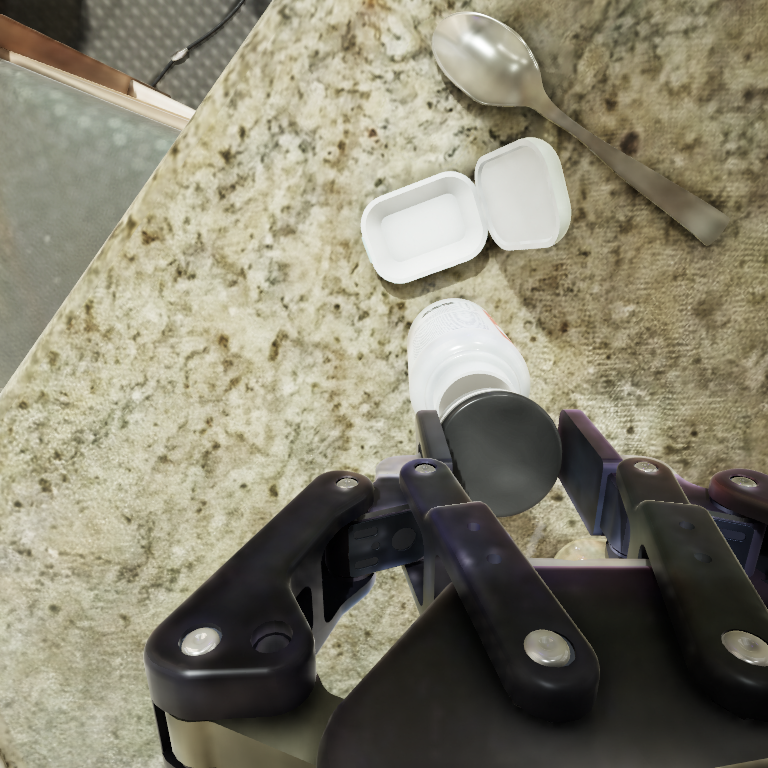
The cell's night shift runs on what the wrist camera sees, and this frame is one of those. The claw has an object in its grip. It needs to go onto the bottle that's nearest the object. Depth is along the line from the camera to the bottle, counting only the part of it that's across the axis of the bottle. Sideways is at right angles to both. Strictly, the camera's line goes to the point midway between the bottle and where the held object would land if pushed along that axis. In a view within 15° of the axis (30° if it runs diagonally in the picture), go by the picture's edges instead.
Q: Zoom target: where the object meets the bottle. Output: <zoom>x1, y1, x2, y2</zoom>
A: <zoom>360, 330, 560, 530</zoom>
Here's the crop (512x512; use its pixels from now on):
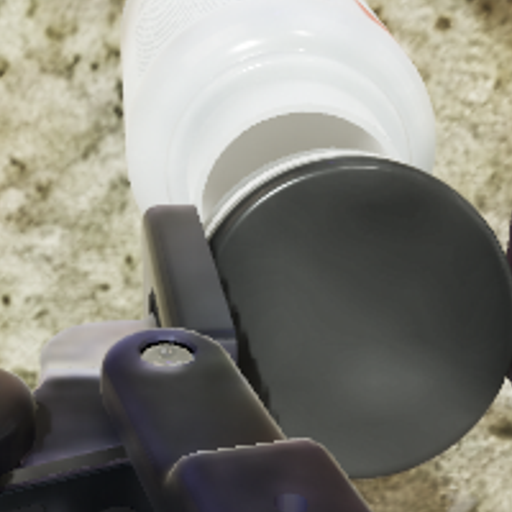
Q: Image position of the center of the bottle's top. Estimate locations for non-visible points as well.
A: [300, 207]
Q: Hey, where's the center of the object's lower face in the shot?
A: [333, 299]
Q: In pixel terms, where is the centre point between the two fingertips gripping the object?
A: [345, 272]
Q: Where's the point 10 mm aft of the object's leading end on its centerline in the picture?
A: [348, 315]
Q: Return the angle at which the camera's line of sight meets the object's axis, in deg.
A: 15.2°
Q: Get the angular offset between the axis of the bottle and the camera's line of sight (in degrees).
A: 23.3°
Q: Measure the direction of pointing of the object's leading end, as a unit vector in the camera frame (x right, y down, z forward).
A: [0.02, -0.08, 1.00]
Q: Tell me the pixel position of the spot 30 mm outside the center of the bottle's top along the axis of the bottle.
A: [334, 296]
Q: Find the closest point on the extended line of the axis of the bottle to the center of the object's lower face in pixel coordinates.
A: [324, 271]
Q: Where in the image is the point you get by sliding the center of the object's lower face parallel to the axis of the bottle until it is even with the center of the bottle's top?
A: [308, 232]
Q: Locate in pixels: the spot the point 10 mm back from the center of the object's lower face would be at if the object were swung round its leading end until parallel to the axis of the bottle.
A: [346, 334]
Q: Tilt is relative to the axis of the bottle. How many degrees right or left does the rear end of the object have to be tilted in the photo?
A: 5.8° left.
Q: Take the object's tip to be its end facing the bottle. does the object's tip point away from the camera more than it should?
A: yes
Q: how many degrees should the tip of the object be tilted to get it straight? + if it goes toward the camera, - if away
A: +13.2°
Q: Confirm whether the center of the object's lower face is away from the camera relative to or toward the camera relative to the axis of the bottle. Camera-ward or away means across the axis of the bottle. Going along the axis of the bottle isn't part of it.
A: Away
